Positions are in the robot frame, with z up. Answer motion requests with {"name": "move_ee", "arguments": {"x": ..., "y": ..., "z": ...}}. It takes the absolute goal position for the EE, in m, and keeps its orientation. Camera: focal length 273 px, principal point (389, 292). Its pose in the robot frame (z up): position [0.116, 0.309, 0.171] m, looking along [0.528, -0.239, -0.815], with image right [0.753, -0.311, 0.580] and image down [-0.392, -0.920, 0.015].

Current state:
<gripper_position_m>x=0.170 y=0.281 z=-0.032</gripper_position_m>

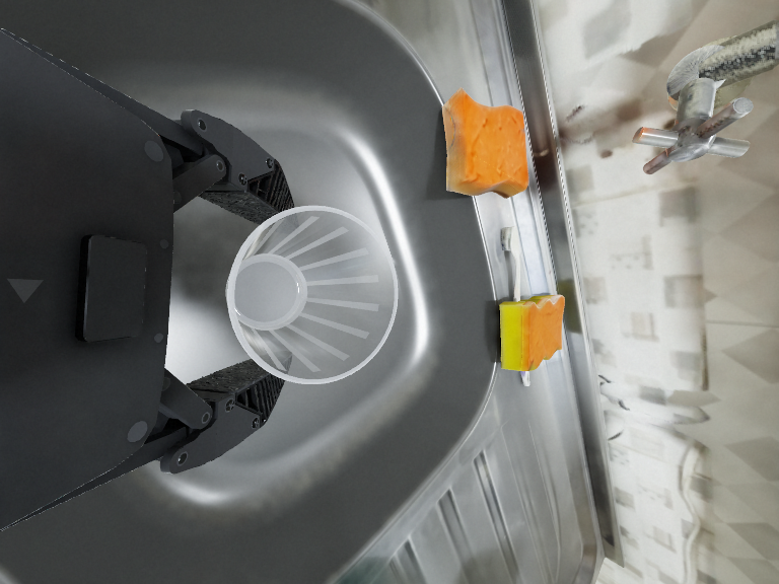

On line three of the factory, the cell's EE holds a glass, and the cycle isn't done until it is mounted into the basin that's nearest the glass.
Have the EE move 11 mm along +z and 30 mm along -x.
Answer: {"name": "move_ee", "arguments": {"x": 0.140, "y": 0.281, "z": -0.021}}
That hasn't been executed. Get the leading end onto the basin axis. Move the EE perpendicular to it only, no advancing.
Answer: {"name": "move_ee", "arguments": {"x": 0.192, "y": 0.273, "z": -0.032}}
